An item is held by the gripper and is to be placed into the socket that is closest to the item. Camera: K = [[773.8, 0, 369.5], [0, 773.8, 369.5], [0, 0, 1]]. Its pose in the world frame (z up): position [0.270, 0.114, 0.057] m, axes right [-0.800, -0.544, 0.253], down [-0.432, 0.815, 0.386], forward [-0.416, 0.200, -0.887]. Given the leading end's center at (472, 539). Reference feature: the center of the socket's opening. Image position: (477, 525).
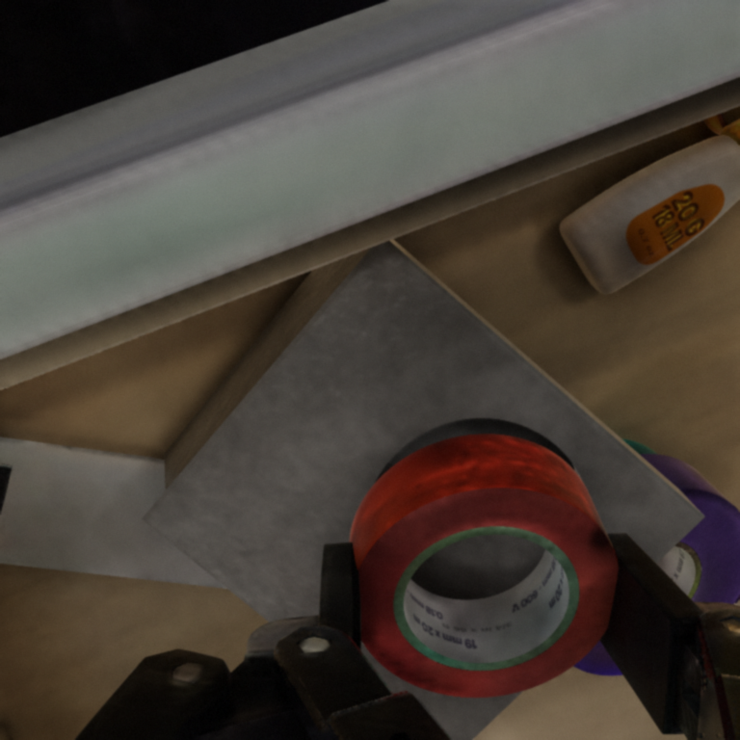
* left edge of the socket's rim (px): (366, 542)
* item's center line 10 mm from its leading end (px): (480, 569)
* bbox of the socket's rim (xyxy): [364, 418, 591, 627]
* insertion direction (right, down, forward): [0.06, -0.20, 0.98]
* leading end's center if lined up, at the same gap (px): (483, 558)
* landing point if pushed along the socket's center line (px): (467, 508)
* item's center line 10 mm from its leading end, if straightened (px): (475, 560)

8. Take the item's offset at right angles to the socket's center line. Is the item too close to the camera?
Yes.

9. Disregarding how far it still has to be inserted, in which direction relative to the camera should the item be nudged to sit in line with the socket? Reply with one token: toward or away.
away

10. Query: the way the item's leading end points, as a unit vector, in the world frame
[-0.17, -0.12, -0.98]

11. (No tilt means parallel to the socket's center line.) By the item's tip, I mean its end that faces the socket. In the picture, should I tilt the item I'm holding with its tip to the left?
No

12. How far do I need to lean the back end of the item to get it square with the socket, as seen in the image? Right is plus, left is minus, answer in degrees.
-3.5°

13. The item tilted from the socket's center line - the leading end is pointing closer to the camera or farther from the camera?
closer

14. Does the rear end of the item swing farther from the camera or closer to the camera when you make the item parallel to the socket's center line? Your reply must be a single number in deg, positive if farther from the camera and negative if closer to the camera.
-13.3

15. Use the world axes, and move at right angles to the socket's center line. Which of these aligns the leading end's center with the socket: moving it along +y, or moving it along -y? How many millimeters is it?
2.2 mm +y
